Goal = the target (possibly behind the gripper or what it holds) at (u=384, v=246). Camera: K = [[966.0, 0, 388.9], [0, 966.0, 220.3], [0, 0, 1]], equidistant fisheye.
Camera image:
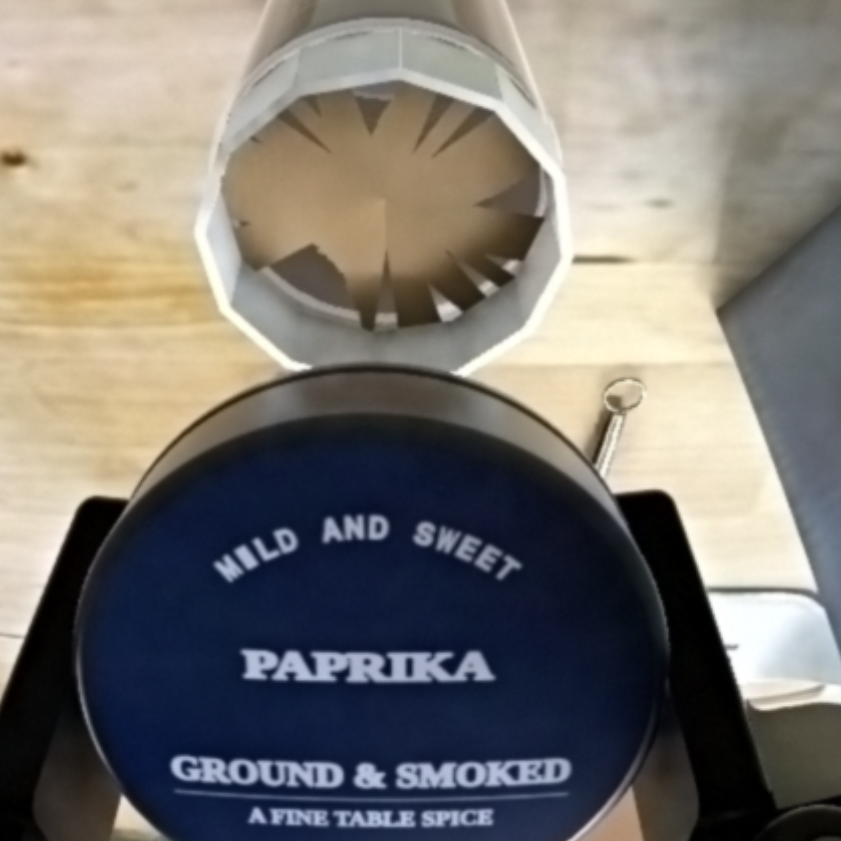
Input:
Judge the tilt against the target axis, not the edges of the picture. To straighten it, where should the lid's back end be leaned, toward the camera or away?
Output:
It should be leaned away from the camera.

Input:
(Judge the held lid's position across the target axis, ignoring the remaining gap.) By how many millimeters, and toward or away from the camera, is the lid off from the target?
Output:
16.1 mm away from the camera.
